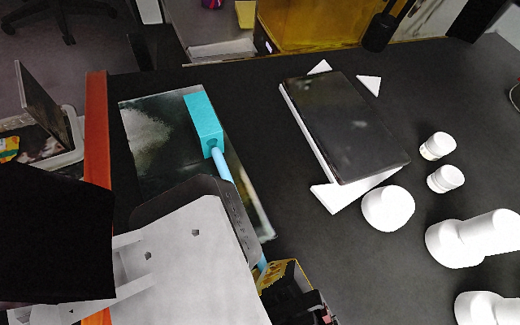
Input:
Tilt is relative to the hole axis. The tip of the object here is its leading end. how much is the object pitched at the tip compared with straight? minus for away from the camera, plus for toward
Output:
+7°

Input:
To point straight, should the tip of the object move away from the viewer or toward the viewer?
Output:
away
